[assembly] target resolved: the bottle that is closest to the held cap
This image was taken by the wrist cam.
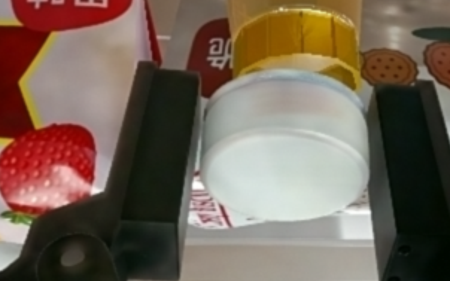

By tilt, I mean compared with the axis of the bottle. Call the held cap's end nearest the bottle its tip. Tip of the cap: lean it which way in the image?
Left

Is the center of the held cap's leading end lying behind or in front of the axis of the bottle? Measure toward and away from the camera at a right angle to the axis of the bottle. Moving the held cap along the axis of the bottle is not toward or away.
In front

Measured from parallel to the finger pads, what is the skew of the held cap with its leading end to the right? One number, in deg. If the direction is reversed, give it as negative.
0

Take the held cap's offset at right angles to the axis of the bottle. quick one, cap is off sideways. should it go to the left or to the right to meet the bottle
to the right

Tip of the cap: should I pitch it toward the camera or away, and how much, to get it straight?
Toward, 12°

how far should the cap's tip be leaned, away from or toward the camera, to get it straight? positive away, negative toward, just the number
-12°
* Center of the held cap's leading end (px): [285, 121]
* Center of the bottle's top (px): [297, 86]
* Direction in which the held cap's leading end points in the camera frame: [0.01, -0.76, 0.65]
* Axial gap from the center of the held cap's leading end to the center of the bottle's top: 12.3 mm
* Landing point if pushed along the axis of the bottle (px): [284, 76]
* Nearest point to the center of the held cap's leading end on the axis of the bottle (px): [299, 130]
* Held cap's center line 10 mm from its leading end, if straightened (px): [286, 159]
